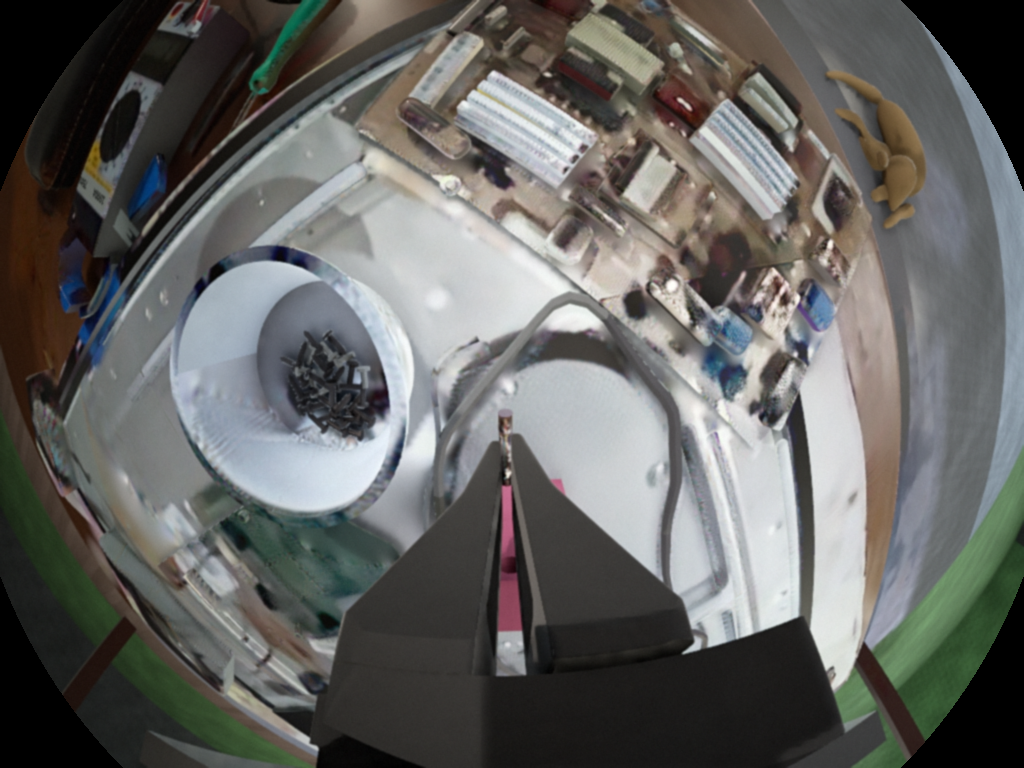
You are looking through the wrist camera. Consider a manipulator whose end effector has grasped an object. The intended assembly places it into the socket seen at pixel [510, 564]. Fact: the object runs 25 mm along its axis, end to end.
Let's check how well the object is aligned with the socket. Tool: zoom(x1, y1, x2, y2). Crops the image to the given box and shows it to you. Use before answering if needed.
zoom(330, 340, 610, 620)
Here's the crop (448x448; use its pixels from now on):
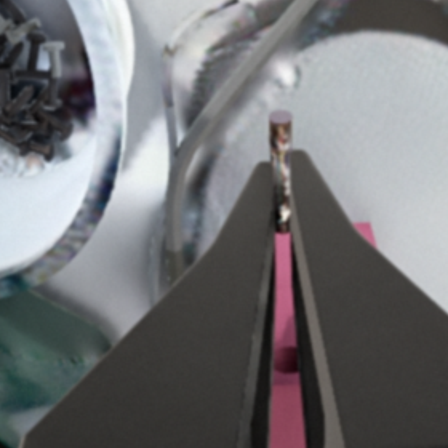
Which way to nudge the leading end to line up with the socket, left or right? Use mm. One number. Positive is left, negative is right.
0.0
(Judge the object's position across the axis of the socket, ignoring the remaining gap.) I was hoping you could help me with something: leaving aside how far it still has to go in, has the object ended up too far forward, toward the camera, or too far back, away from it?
back
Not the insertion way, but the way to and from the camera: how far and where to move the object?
8.0 mm closer to the camera
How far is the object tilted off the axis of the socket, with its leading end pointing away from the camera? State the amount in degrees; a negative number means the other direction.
+9
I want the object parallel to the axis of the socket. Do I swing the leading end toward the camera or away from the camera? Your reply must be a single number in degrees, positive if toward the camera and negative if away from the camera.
+9
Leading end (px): (282, 227)
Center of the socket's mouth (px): (289, 359)
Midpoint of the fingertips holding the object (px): (281, 178)
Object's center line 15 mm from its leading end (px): (279, 164)
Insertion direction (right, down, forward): [0.03, 0.96, 0.26]
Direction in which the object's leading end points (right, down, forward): [0.03, 0.91, 0.42]
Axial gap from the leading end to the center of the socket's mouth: 28.6 mm
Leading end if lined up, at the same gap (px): (283, 248)
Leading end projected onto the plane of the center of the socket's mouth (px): (287, 336)
